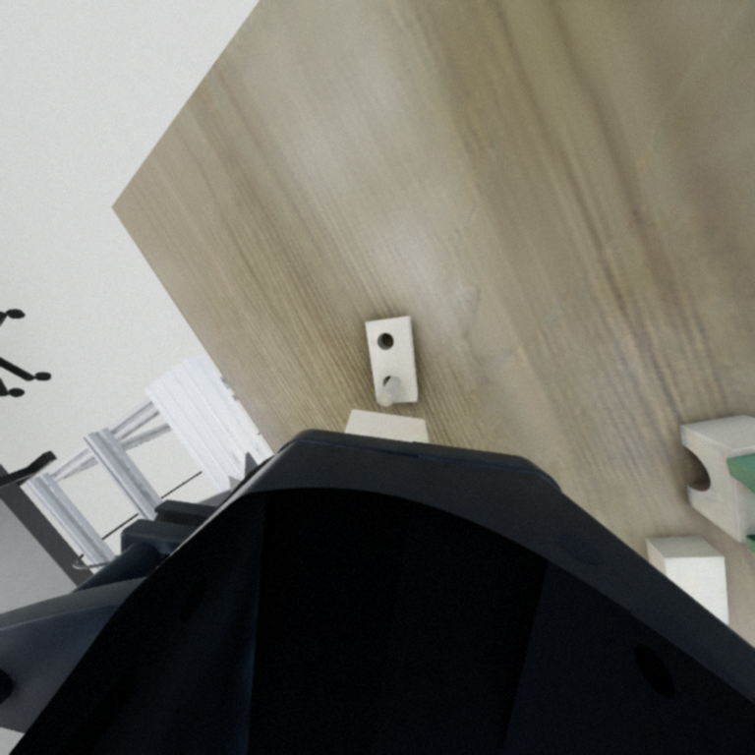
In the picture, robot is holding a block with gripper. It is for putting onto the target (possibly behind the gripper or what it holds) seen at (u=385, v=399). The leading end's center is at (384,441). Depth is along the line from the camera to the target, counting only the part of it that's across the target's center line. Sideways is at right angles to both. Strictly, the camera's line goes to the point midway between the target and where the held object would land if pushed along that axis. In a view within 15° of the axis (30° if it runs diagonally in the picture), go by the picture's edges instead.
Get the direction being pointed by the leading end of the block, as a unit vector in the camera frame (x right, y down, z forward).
[0.07, -0.41, 0.91]
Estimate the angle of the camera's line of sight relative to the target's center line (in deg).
24
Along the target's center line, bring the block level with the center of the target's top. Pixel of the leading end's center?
(396,408)
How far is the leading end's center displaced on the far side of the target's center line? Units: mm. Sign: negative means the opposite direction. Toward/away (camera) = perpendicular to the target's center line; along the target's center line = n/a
2.0
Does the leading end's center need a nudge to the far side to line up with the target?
No
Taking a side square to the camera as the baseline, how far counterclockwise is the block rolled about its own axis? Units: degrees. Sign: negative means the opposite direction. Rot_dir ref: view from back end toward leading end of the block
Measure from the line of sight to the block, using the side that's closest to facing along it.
-4
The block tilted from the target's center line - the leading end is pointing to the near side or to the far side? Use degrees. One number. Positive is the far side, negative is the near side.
-4
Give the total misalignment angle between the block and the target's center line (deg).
12
